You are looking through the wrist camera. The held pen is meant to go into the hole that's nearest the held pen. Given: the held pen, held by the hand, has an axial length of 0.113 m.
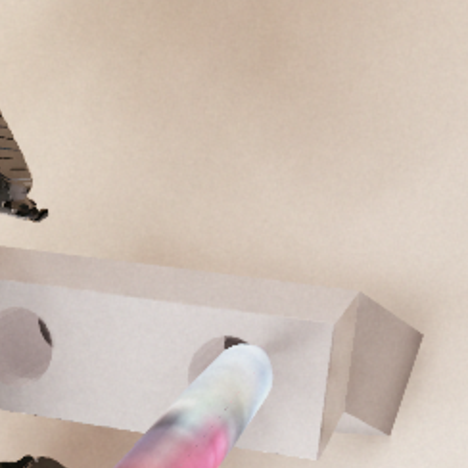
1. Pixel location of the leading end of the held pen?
[258, 357]

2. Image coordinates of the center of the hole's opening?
[226, 377]

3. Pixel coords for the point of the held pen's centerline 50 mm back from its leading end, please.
[181, 451]

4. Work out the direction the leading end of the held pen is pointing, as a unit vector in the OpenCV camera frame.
[0.36, -0.28, 0.89]

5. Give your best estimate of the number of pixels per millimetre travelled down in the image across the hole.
5.4

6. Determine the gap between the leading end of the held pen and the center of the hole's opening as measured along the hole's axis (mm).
4.0 mm

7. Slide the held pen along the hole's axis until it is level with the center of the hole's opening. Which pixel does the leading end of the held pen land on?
[261, 353]

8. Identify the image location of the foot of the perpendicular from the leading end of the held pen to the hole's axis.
[222, 382]

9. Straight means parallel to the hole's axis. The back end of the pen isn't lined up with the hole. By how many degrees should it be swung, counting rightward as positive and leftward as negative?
+3°

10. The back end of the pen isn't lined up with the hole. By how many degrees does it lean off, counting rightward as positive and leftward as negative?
-3°

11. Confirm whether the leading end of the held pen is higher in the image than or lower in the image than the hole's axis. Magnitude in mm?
Higher, 4.8 mm

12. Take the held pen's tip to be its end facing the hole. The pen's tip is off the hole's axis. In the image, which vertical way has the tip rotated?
Up

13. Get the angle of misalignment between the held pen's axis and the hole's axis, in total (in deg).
7 degrees
